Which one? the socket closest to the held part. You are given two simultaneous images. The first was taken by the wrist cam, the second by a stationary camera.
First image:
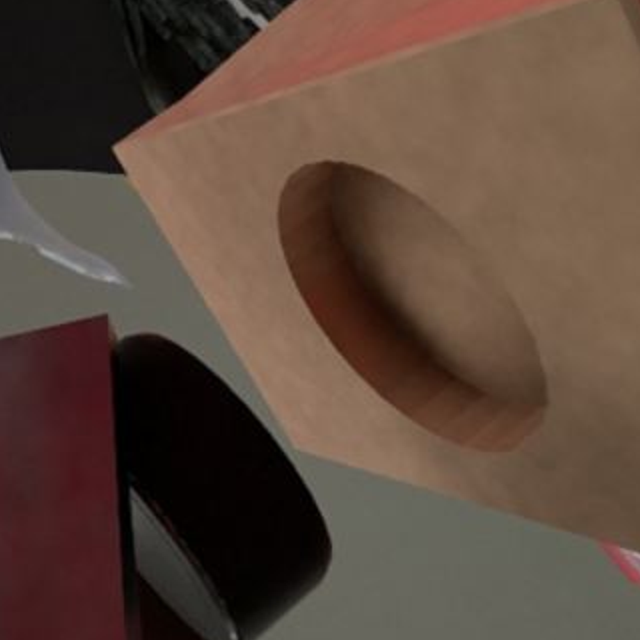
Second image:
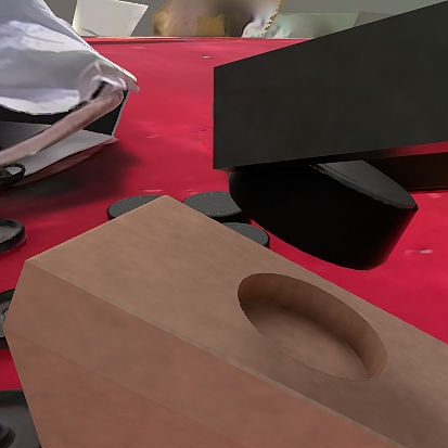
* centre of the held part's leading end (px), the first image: (227, 452)
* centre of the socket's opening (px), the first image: (398, 312)
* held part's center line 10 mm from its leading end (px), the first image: (159, 507)
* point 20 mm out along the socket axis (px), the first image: (259, 425)
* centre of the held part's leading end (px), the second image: (307, 222)
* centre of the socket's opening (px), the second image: (315, 321)
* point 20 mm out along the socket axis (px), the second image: (359, 246)
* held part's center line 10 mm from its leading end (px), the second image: (330, 178)
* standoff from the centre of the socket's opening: 21 mm
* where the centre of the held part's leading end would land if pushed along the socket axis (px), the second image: (262, 305)
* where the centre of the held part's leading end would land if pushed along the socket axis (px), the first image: (358, 345)

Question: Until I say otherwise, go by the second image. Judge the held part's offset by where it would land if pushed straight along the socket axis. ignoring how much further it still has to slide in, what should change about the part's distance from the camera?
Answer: make it farther

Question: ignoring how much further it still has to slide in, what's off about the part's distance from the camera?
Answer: it's too close

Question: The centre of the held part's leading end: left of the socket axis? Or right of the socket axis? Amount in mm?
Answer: 12 mm left

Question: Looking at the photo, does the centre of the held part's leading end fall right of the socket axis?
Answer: no

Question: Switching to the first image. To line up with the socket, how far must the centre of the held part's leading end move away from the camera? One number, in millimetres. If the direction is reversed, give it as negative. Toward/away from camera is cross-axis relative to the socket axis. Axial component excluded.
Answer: -13

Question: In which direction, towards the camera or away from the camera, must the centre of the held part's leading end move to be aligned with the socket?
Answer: towards
